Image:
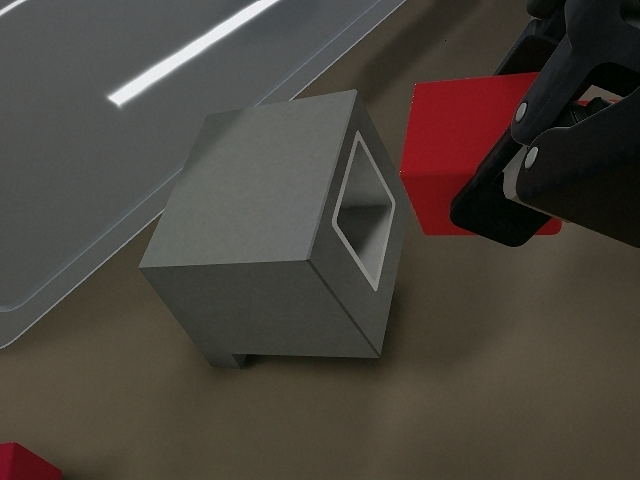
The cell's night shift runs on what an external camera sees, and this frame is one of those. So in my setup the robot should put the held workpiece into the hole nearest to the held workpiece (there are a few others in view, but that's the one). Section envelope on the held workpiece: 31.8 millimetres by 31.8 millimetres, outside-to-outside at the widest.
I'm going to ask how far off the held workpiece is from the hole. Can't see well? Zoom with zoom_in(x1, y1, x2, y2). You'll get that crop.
zoom_in(220, 0, 610, 390)
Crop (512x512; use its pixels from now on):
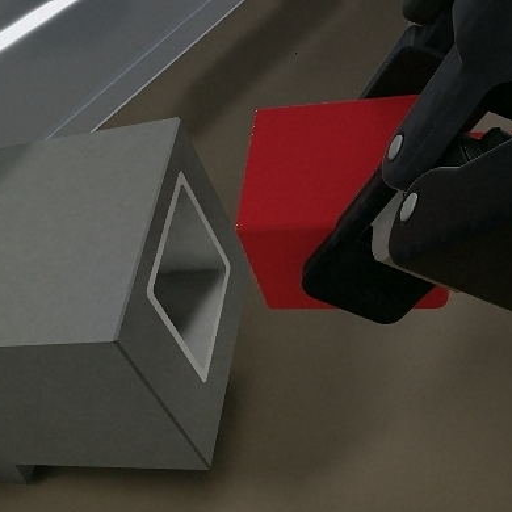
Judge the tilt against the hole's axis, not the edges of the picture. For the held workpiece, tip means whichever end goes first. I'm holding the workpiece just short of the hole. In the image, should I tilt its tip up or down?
Down
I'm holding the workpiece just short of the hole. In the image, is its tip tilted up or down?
Up
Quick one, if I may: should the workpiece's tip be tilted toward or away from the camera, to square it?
Away
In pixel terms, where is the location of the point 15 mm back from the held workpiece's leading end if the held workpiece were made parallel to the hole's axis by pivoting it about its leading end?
(330, 204)
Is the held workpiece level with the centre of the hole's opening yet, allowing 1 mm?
No
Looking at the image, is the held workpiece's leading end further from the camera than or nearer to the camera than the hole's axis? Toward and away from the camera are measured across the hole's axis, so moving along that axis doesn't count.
Nearer
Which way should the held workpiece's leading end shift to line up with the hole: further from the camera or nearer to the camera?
Further
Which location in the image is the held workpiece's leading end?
(262, 212)
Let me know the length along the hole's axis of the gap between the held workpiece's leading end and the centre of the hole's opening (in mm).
21.9 mm
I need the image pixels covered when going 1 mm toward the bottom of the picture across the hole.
4.2
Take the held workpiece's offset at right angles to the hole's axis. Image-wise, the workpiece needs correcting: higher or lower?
Lower
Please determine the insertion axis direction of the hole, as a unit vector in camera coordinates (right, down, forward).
[-0.89, 0.05, 0.46]
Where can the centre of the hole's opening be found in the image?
(193, 278)
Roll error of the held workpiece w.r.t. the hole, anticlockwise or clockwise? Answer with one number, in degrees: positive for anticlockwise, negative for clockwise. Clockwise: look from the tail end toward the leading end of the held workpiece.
6
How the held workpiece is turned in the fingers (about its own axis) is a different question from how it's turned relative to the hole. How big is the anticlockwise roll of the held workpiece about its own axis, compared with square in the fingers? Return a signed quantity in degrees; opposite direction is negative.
7
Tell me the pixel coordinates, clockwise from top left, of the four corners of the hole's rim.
(181, 181), (226, 267), (203, 372), (151, 291)
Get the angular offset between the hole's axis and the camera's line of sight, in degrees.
67 degrees
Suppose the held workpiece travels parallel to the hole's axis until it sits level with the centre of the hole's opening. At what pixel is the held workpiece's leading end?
(171, 222)
